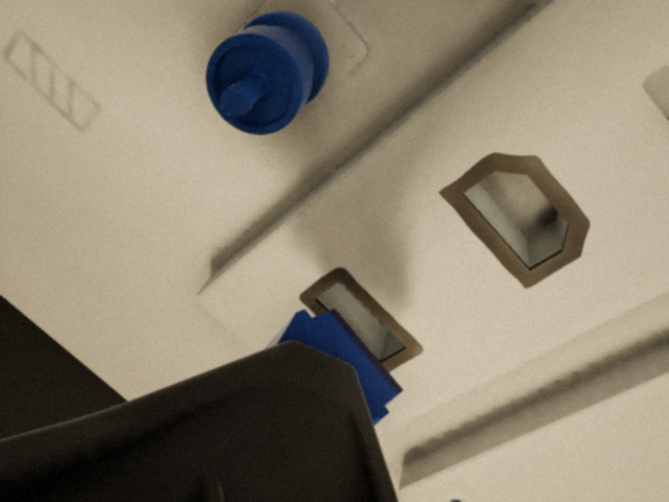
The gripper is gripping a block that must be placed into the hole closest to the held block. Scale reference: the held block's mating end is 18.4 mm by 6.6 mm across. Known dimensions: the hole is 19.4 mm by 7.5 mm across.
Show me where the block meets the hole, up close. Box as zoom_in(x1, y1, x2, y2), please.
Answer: zoom_in(270, 240, 480, 450)
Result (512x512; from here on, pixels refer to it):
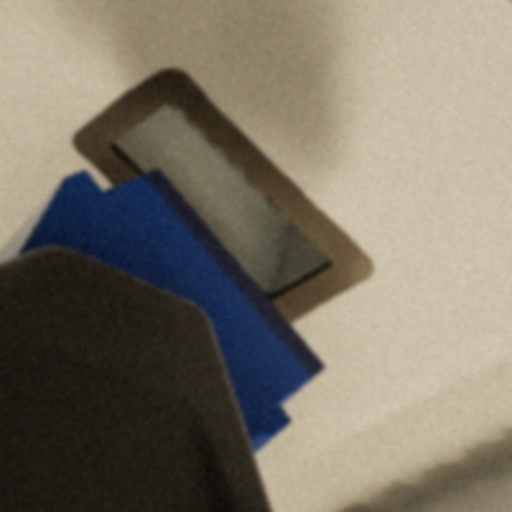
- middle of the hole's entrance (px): (222, 205)
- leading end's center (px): (213, 292)
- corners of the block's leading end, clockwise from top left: (158, 167), (326, 367), (268, 419), (107, 222)
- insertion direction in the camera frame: [0.22, -0.50, 0.84]
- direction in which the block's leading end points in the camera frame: [0.51, -0.13, 0.85]
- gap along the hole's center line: 12.7 mm
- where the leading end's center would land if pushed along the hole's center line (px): (243, 187)
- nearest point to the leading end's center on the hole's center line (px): (190, 310)
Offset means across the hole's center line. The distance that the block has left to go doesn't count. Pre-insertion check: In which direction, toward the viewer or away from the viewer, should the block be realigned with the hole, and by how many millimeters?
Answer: Away from the viewer, 2.3 mm
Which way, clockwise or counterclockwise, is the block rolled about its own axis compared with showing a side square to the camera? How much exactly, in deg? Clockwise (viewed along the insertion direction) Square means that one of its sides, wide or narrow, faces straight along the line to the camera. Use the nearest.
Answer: 11° counterclockwise
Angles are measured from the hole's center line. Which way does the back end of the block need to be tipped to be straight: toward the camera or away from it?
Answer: The back end needs to be tipped away from the camera.
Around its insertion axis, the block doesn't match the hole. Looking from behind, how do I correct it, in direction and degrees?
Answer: Clockwise by 11°
